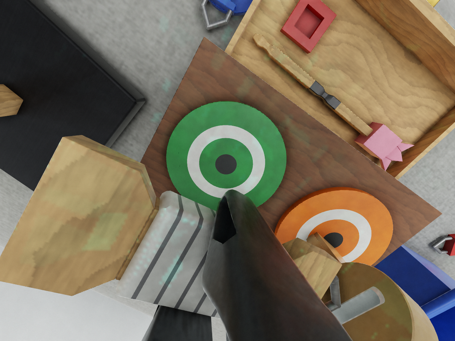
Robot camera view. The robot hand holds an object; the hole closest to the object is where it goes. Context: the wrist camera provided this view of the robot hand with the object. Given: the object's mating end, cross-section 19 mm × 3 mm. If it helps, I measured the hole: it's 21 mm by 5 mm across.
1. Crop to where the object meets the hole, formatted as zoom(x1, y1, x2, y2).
zoom(280, 231, 390, 341)
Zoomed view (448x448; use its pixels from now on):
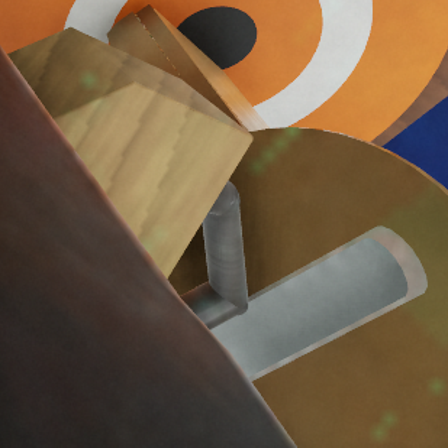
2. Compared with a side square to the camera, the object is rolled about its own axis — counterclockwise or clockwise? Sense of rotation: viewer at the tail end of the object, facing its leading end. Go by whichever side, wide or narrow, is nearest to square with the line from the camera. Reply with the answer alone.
Clockwise
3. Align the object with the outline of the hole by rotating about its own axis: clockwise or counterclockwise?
Clockwise
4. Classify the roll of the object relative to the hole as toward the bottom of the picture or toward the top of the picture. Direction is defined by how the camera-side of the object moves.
Up
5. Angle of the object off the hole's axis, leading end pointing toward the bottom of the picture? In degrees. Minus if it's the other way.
-13
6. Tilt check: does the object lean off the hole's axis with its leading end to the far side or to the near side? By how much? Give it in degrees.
Far side, 4 deg
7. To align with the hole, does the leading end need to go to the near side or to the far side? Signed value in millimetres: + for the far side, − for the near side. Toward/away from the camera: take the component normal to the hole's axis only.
-2.7
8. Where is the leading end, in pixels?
(239, 298)
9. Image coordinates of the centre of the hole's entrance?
(288, 317)
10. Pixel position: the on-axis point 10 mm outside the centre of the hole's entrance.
(220, 263)
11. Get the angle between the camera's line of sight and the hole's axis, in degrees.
33 deg
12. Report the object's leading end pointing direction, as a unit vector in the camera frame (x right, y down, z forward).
[0.82, 0.45, 0.35]
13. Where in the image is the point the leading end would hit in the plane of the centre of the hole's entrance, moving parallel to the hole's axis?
(254, 309)
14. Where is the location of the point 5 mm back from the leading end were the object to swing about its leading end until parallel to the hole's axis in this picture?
(206, 271)
